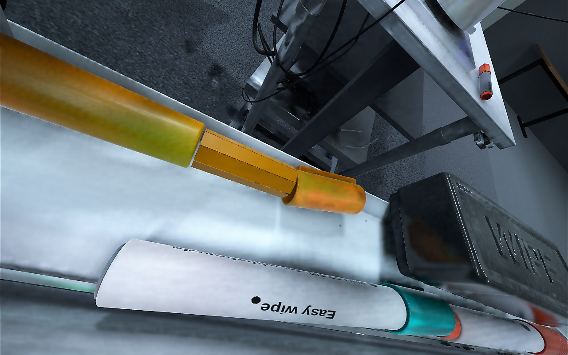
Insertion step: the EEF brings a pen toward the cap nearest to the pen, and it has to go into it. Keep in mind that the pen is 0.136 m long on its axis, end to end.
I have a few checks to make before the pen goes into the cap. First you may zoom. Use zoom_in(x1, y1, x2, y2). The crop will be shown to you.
zoom_in(170, 90, 340, 260)
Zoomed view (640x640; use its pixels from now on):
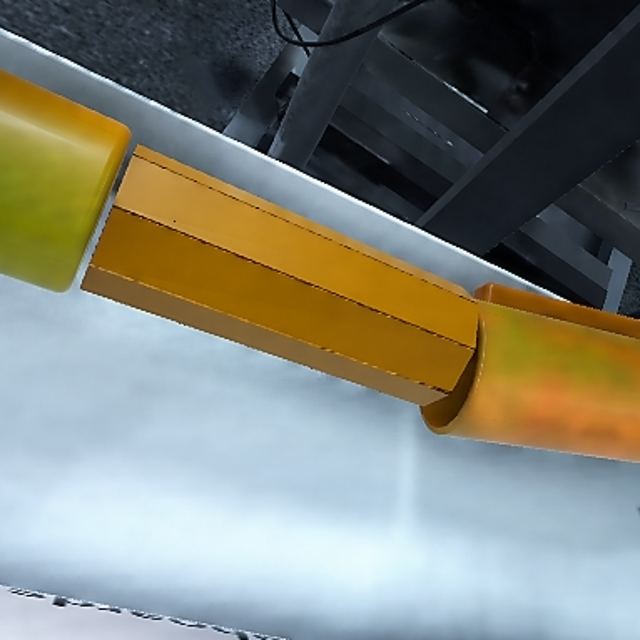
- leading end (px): (443, 346)
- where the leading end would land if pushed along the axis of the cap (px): (464, 350)
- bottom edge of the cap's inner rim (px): (433, 427)
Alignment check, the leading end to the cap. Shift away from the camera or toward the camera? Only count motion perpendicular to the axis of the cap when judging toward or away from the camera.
away
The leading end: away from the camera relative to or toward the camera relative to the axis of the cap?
toward
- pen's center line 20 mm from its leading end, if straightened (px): (262, 307)
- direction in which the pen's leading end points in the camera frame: [0.84, 0.33, 0.43]
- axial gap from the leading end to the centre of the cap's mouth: 0.0027 m
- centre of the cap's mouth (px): (446, 364)
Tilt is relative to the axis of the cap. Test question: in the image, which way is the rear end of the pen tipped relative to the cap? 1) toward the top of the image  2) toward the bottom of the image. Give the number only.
1
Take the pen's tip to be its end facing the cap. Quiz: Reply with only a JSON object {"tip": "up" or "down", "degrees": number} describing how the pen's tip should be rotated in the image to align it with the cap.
{"tip": "up", "degrees": 8}
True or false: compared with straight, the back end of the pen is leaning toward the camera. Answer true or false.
true
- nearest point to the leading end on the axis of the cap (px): (426, 360)
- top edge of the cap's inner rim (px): (460, 302)
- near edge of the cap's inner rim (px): (475, 371)
